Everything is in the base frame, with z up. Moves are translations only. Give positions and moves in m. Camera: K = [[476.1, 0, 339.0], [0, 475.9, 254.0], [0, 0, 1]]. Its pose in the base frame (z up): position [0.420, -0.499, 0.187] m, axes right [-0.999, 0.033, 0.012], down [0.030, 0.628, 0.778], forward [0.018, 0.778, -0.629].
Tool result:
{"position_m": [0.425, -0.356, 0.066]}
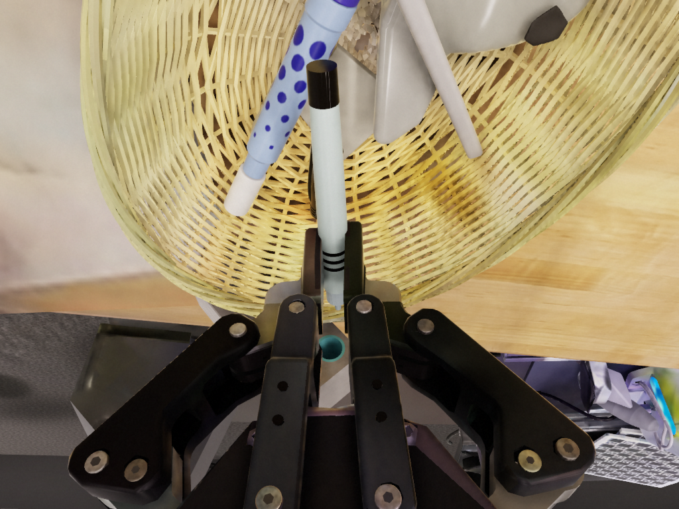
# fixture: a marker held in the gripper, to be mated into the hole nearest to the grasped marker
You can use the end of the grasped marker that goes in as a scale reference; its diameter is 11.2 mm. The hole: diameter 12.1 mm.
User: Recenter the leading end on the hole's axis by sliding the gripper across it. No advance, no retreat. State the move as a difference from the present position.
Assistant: [0.005, 0.000, 0.001]
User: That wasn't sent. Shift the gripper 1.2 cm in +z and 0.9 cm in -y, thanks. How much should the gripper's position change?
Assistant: [0.000, -0.009, 0.012]
